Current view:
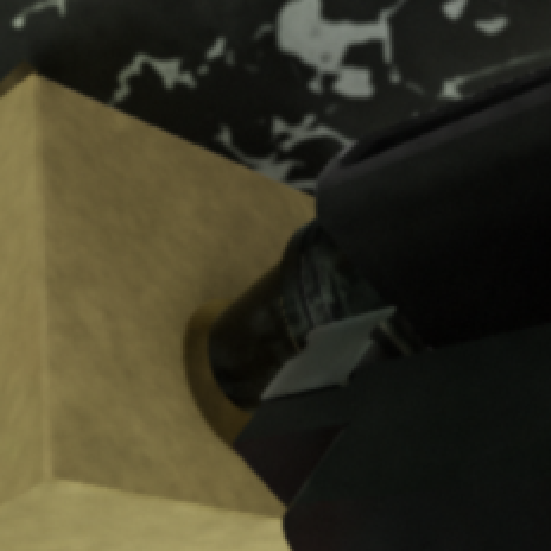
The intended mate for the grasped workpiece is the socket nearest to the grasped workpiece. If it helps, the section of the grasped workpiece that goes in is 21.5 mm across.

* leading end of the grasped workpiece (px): [244, 363]
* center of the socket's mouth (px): [246, 378]
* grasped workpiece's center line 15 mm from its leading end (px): [311, 330]
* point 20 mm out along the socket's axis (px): [339, 328]
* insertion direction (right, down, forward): [-0.76, 0.48, 0.44]
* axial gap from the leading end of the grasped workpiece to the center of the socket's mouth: 1.6 mm
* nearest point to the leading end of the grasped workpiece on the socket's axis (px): [253, 374]
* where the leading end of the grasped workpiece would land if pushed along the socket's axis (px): [237, 367]
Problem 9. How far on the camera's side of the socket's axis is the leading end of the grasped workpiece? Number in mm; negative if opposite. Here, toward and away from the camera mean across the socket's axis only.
0.8
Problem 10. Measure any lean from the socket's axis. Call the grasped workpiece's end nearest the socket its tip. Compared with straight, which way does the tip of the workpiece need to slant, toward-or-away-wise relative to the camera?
Toward the camera
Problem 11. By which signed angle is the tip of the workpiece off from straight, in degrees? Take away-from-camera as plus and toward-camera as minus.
+5°
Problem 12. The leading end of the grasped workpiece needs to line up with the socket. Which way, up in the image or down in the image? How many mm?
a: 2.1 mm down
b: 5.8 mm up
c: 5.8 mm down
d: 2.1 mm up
a
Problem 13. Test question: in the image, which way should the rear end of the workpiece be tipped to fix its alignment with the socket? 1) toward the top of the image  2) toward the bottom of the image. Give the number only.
1
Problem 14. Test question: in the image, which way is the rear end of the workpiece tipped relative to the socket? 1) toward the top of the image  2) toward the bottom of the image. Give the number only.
2
